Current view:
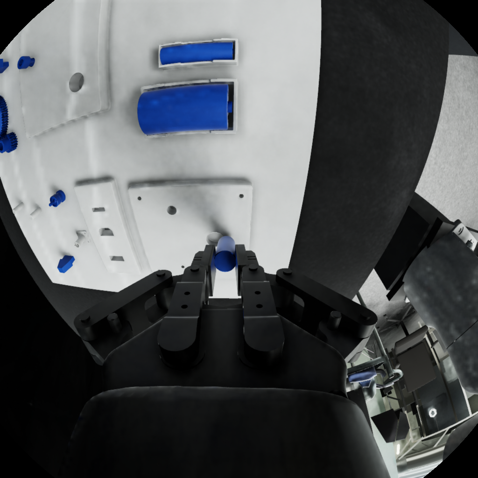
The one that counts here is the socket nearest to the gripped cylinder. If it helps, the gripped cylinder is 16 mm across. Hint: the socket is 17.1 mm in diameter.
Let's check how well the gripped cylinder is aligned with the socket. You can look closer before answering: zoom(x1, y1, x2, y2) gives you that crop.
zoom(180, 200, 290, 310)
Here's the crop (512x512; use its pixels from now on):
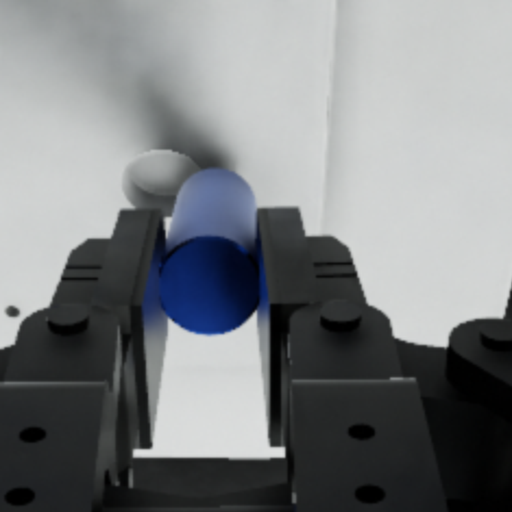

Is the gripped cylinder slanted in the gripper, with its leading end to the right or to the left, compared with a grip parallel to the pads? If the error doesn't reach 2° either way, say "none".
none

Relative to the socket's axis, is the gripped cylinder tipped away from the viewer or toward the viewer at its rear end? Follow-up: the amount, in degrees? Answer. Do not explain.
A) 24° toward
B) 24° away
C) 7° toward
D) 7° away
A

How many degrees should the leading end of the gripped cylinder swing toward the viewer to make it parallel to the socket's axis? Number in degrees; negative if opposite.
24

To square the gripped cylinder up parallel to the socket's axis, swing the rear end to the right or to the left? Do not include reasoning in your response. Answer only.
Right

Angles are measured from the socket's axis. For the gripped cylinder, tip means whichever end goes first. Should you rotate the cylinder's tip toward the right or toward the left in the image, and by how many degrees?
Toward the left, 2°

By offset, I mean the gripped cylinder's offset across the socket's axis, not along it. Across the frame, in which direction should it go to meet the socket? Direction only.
left

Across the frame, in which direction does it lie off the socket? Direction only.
right

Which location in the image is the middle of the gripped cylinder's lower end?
(216, 206)

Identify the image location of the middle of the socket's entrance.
(163, 184)

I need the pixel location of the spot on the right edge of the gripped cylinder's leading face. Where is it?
(256, 210)

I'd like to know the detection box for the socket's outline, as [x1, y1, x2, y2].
[121, 150, 205, 217]

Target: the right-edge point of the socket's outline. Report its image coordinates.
(205, 188)

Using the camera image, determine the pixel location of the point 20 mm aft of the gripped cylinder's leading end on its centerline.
(213, 234)

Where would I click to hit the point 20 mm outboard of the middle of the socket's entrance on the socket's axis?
(156, 248)

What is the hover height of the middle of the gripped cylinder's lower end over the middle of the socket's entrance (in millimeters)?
7

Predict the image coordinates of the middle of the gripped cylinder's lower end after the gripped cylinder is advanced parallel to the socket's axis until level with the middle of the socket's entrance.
(217, 187)

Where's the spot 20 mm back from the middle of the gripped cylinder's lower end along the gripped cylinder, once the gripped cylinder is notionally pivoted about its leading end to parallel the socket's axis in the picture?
(213, 274)
